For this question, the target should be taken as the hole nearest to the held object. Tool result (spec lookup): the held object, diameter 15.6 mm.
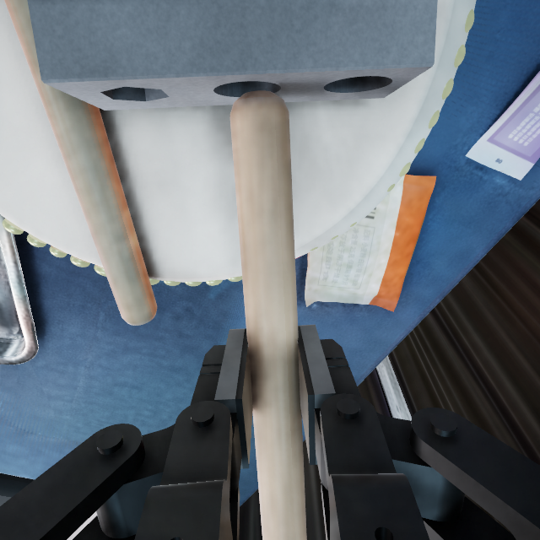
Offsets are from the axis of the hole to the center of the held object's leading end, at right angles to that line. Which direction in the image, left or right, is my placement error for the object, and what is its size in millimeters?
Right, 2.8 mm
